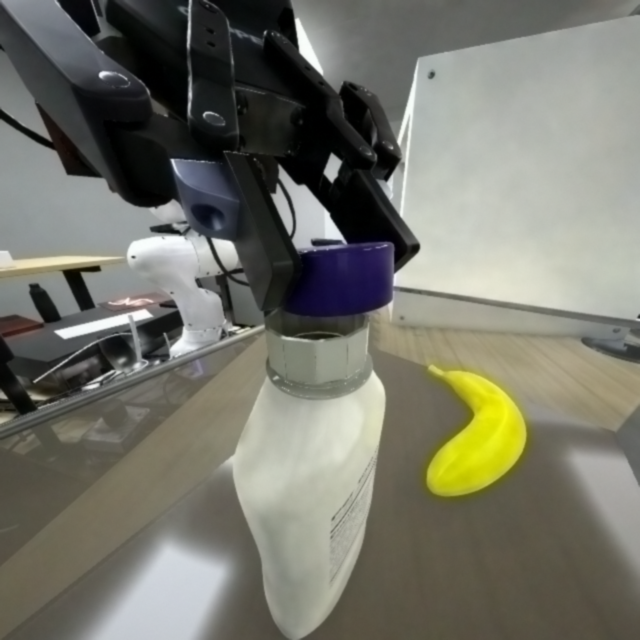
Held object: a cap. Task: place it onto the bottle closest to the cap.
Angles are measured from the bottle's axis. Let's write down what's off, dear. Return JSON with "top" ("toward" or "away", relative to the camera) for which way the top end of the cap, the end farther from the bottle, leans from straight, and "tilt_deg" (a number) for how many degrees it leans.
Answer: {"top": "away", "tilt_deg": 2}
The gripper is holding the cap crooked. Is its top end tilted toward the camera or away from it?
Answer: away
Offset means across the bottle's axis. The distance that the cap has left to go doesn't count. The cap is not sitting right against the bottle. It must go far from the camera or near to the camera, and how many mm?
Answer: Near to the camera, by 5.3 mm.
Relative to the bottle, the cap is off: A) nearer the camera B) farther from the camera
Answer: B
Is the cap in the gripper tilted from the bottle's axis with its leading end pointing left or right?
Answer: right
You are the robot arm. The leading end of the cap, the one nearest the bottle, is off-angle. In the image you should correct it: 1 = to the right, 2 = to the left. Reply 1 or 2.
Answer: 2
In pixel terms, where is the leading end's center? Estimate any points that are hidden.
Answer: (332, 298)
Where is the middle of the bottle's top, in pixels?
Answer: (317, 316)
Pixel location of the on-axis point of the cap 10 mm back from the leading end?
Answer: (330, 270)
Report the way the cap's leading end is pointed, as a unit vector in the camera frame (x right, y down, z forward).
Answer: [0.08, 0.93, 0.35]
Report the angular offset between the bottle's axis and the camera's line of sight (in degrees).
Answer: 68
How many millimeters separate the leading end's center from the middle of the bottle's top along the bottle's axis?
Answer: 4.9 mm
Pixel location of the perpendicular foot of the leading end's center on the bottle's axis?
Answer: (316, 303)
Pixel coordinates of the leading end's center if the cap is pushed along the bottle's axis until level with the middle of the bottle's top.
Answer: (332, 311)
